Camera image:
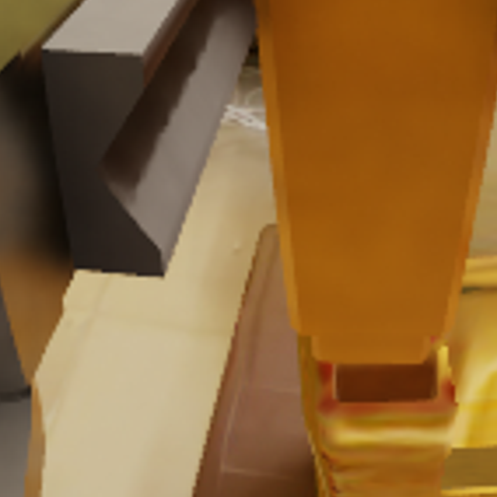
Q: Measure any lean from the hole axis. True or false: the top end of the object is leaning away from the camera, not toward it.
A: False

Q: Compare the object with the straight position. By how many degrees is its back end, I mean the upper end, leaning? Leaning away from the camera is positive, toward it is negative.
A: -7.2°

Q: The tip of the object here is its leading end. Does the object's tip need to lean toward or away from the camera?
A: It needs to lean toward the camera.

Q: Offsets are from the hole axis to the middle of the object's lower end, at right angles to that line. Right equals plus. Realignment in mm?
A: 3.8 mm

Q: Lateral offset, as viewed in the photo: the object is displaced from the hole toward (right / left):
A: Left

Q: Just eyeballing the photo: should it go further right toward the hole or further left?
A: It should go further right.

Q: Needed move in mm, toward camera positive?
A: -6.6 mm

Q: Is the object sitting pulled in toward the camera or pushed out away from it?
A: Pulled in toward the camera, 6.6 mm.

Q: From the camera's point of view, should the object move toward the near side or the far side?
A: Toward the far side.
